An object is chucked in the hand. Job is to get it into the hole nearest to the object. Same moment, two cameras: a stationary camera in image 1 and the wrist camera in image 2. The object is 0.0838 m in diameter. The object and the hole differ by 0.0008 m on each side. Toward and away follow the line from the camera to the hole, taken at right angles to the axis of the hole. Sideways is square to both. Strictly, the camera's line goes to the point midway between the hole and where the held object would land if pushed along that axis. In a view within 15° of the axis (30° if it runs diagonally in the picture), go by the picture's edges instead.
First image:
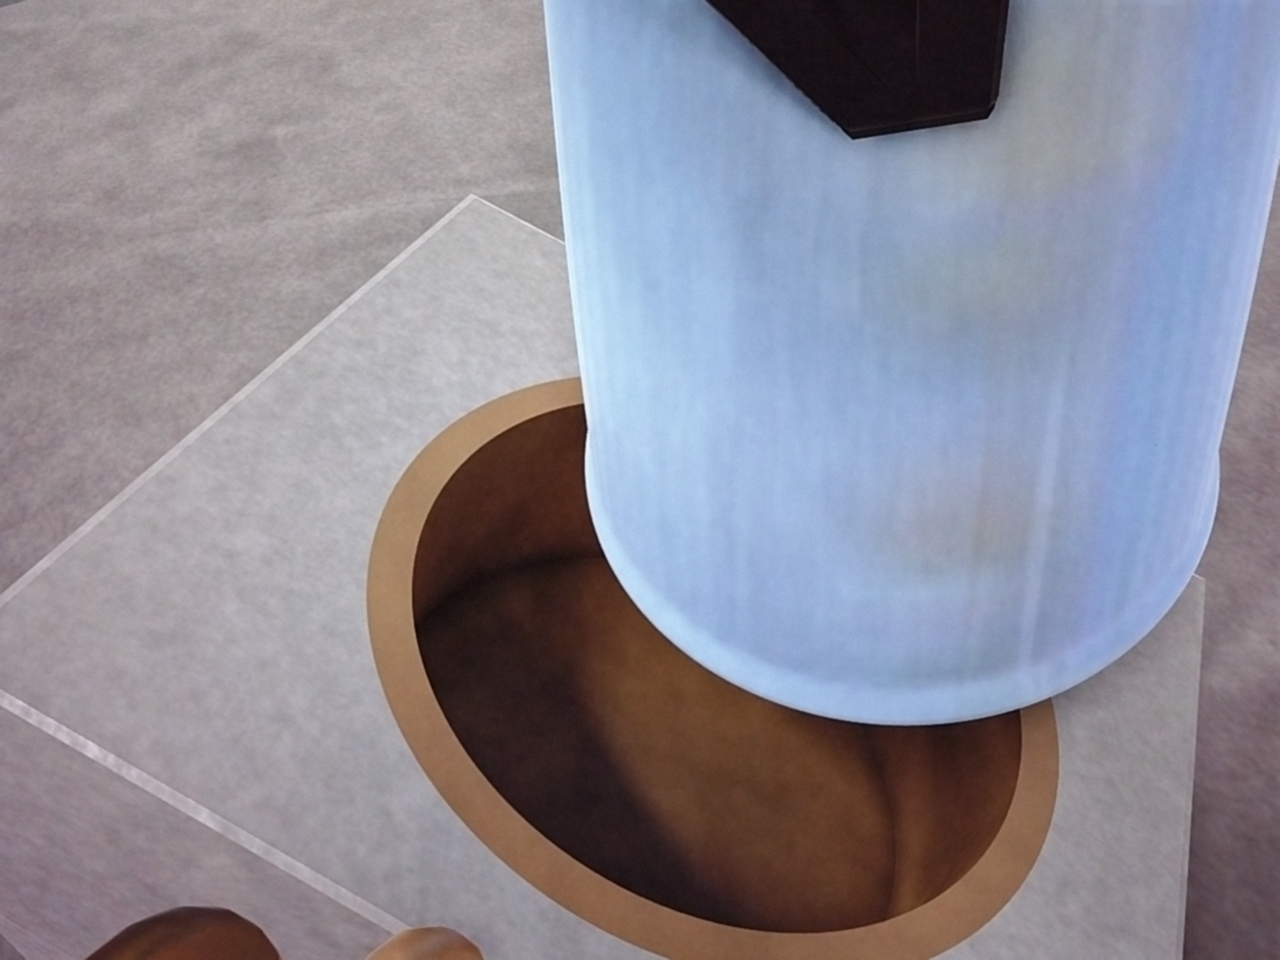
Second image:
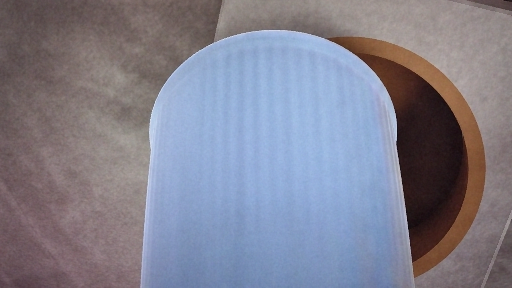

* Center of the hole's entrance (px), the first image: [730, 622]
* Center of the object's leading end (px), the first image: [888, 438]
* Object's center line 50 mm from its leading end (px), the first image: [899, 162]
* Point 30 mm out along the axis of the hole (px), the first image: [820, 471]
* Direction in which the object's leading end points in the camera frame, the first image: [0.14, 0.55, 0.83]
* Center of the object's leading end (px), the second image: [272, 142]
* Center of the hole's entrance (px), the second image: [345, 168]
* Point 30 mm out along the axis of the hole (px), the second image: [332, 192]
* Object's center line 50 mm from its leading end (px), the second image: [275, 250]
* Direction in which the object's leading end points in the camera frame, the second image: [0.01, -0.59, 0.81]
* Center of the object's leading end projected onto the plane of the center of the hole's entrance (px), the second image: [287, 131]
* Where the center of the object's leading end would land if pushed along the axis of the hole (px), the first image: [826, 536]
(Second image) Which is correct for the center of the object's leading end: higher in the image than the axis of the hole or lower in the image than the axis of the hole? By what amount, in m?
Higher, 0.0129 m
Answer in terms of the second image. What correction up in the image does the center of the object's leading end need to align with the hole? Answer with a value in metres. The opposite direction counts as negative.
-0.0129
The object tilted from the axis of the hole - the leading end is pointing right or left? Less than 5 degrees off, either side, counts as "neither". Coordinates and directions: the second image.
Left
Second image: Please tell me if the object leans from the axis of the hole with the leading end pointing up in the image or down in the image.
Up
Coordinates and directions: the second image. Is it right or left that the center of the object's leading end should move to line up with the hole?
Right
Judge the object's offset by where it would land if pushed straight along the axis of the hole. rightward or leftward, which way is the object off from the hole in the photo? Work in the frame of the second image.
leftward
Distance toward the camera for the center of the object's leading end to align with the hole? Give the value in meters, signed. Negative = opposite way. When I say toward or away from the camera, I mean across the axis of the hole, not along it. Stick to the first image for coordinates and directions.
0.0254
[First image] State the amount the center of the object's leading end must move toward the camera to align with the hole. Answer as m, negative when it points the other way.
0.0254
